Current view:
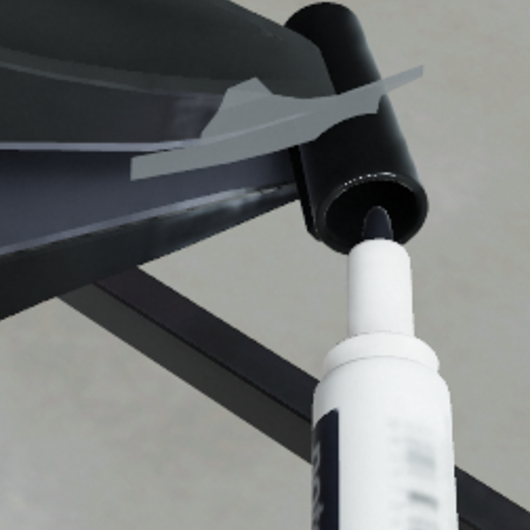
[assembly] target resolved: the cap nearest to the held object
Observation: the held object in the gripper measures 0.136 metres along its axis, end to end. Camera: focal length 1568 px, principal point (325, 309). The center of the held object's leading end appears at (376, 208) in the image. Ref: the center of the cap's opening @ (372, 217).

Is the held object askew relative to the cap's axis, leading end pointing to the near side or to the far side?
Near side
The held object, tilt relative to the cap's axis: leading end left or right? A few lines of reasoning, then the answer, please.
Leading end at (376, 208)
30 mm back along its center line: (381, 420)
If it were straight, that would be at (433, 401)
The difference has a component of 55.1 px left
At about 9.32 px/mm, that's 55.1 / 9.32 = 5.9 mm
Its back end leans asin(5.9 / 30) = 11° that way, so its leading end points right
Answer: Right
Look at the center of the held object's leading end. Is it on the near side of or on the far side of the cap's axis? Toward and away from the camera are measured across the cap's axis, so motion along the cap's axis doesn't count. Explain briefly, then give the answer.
Leading end at (376, 208), cap at (372, 217)
Gap along the axis ≈ 3.1 mm
Pushed straight in, it lands at (371, 191)
Its miss has a component of 25.1 px to the near side
Scale that way ≈ 5.79 px/mm
Offset = 25.1 / 5.79 = 4.3 mm
Answer: Near side
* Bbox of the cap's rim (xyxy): [325, 181, 418, 251]
